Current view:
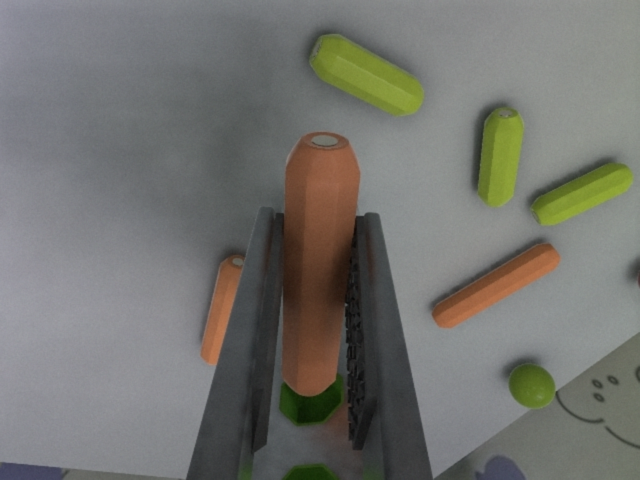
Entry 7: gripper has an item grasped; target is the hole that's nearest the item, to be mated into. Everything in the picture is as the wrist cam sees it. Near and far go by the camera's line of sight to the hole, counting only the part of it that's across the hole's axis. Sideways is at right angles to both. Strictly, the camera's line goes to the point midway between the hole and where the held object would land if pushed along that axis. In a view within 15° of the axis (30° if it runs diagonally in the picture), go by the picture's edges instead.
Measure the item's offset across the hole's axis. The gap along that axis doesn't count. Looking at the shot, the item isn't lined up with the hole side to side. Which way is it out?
Right
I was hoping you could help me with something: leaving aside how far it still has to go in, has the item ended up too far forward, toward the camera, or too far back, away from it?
back
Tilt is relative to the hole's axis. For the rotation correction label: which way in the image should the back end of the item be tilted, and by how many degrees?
Left, 19°
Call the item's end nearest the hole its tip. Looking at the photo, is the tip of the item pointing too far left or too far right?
It's pointing too far left.
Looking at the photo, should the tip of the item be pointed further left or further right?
It should be pointed further right.
